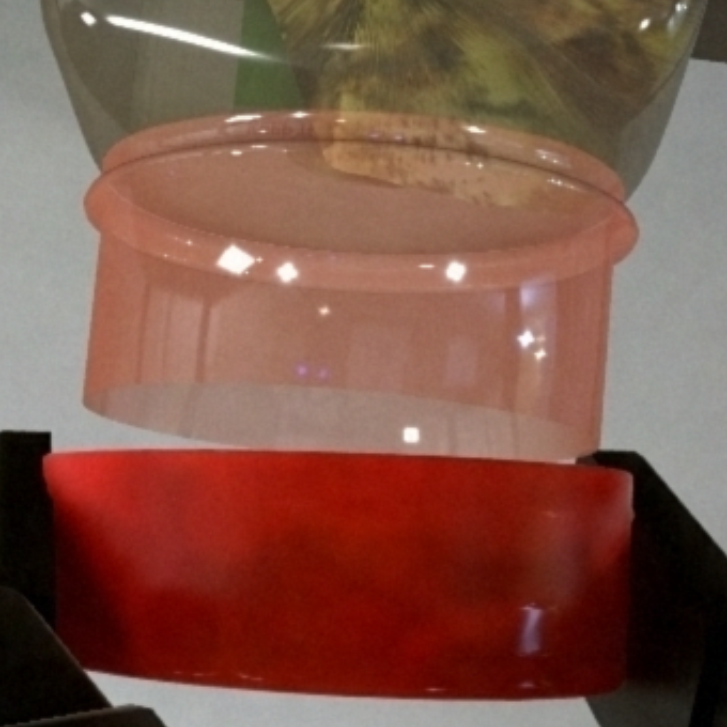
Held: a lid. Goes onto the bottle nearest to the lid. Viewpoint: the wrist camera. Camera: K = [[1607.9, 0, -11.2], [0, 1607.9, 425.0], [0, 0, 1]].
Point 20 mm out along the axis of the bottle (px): [330, 442]
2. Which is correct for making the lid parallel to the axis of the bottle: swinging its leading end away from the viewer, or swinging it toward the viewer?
Away
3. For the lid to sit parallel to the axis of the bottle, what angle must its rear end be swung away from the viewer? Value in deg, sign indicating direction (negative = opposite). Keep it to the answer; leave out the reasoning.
-4
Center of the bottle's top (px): [348, 238]
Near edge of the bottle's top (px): [356, 157]
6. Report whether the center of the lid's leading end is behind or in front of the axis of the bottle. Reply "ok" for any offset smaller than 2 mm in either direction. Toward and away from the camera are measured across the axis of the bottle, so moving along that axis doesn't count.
Behind
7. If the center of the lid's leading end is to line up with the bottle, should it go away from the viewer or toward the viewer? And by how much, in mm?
Toward, 2.8 mm
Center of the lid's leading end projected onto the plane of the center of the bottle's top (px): [346, 245]
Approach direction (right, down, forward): [0.11, -0.99, 0.12]
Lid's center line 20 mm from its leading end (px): [321, 672]
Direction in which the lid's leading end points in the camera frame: [0.04, -1.00, 0.06]
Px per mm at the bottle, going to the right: 10.6
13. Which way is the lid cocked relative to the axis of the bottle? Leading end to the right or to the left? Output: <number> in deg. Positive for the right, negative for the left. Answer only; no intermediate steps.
-4
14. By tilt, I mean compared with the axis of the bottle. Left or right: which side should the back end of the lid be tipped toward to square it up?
Left
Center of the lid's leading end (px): [326, 465]
